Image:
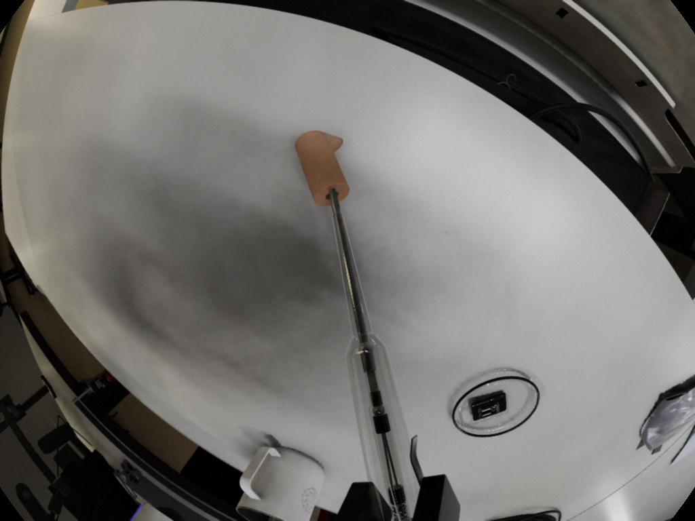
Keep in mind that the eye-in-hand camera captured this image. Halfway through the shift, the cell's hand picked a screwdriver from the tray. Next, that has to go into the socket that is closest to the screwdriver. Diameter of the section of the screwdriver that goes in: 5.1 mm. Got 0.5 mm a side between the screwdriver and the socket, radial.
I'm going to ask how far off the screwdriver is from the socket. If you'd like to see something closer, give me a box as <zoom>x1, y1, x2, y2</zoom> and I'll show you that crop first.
<zoom>290, 150, 410, 270</zoom>
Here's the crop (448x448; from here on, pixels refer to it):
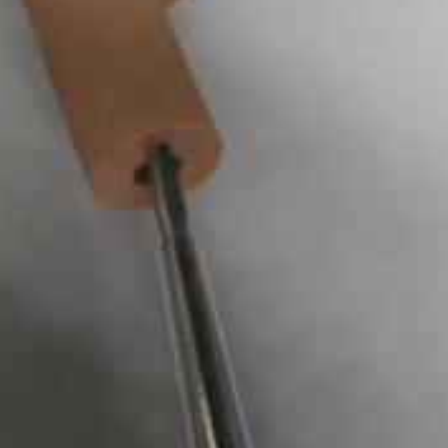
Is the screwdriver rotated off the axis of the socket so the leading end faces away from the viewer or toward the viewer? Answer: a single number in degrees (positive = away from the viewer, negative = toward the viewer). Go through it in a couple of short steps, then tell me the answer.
If it were straight, the screwdriver would be seen about 58° from end-on
It's seen about 51° from end-on
Its back end leans 58 - 51 = 7° toward the viewer, so its leading end points away from the viewer
Answer: 7
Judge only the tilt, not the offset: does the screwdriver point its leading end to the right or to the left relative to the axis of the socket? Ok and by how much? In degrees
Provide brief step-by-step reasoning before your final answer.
Leading end at (156, 146)
30 mm back along its center line: (207, 382)
If it were straight, that would be at (251, 383)
The difference has a component of 39.4 px to the left
At about 10.08 px/mm, that's 39.4 / 10.08 = 3.9 mm
Its back end leans asin(3.9 / 30) = 7° that way, so its leading end points to the right
Answer: right, 7 degrees
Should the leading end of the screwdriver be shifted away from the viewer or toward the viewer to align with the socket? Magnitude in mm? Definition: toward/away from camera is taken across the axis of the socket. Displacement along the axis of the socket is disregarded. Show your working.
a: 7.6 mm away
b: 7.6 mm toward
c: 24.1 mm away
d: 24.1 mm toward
Leading end at (156, 146), socket at (157, 170)
Gap along the axis ≈ 1.5 mm
Pushed straight in, it lands at (152, 135)
Its miss has a component of 34.1 px toward the viewer
Scale that way ≈ 4.49 px/mm
Offset = 34.1 / 4.49 = 7.6 mm
Answer: a
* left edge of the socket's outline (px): (133, 180)
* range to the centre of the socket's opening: 12.8 cm
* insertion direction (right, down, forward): [-0.34, -0.89, 0.30]
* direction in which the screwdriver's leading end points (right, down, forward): [-0.19, -0.89, 0.41]
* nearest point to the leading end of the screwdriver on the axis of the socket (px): (161, 180)
